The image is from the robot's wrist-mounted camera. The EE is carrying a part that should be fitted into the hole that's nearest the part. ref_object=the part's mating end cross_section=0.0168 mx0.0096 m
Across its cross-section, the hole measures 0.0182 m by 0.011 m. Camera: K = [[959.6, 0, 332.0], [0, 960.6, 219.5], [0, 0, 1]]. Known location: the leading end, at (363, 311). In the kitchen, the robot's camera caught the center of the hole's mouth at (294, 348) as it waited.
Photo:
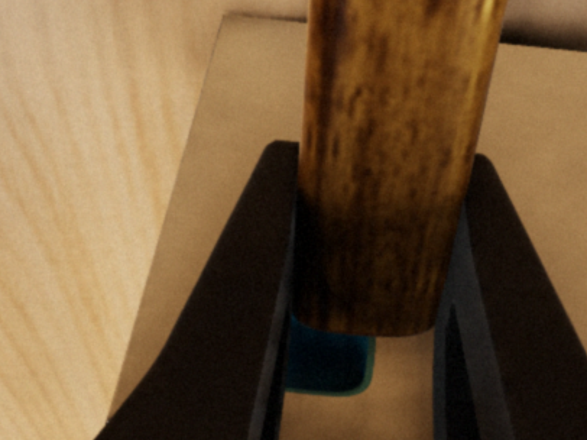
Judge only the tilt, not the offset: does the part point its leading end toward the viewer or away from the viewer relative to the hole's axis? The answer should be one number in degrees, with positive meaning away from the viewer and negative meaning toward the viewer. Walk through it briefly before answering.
If it were straight, the part would be seen about 34° from end-on
It's seen about 34° from end-on
Its rear end leans 34 - 34 = 0°
Final answer: 0
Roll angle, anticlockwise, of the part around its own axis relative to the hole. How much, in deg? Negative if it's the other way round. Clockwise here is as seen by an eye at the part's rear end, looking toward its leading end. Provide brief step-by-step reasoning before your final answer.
Across its leading end, its midline runs from (302, 307) to (425, 314)
Matched to the hole, that would run from (302, 303) to (425, 318)
So it's rolled about 4° anticlockwise
Final answer: +4
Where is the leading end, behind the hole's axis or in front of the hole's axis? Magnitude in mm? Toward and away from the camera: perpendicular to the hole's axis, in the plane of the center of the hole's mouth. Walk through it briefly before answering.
Leading end at (363, 311), hole at (294, 348)
Gap along the axis ≈ 10.6 mm
Pushed straight in, it lands at (358, 358)
Its miss has a component of 5.7 px toward the viewer
Scale that way ≈ 6.95 px/mm
Offset = 5.7 / 6.95 = 0.8 mm
Final answer: in front, 0.8 mm
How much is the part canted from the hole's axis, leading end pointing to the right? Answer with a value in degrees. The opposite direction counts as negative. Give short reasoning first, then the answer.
Leading end at (363, 311)
30 mm back along its center line: (387, 126)
If it were straight, that would be at (385, 128)
The difference has a component of 2.0 px to the right
At about 10.95 px/mm, that's 2.0 / 10.95 = 0.2 mm
Its rear end leans asin(0.2 / 30) = 0° that way
Final answer: 0
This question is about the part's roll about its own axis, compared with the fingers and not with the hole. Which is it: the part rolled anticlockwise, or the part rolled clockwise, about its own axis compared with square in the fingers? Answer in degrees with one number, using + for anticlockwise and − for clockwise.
+1
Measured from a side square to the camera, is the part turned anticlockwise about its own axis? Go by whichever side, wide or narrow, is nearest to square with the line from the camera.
yes
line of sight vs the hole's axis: 31°
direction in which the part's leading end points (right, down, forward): [-0.05, 0.63, 0.77]
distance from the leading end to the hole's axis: 8.0 mm
